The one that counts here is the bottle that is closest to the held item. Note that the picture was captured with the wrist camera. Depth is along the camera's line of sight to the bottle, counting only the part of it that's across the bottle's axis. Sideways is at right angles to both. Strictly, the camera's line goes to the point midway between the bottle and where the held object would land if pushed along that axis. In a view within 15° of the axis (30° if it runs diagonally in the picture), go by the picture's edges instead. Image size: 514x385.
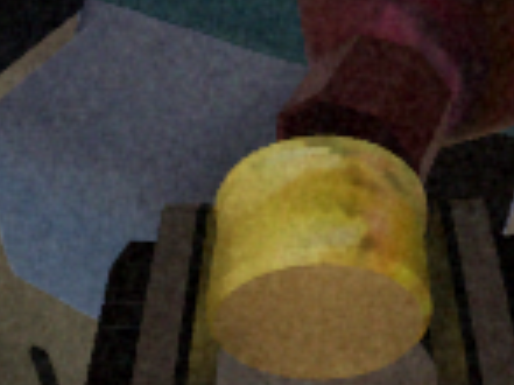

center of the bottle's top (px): (345, 161)
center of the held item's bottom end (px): (320, 212)
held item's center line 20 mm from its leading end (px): (322, 313)
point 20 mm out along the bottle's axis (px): (296, 241)
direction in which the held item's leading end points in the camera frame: [0.00, -0.54, 0.84]
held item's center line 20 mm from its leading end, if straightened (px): (265, 303)
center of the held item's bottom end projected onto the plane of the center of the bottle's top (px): (349, 164)
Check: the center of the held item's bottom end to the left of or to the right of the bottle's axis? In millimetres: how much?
right, 1 mm
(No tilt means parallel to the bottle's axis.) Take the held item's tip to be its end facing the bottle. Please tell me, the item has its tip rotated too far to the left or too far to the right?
Too far to the left.
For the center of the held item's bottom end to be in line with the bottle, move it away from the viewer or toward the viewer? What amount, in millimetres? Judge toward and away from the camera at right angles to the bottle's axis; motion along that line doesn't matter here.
0 mm
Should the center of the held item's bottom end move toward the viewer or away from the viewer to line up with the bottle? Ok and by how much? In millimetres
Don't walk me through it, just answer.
0 mm
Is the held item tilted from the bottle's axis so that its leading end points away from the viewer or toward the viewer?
away
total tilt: 24°
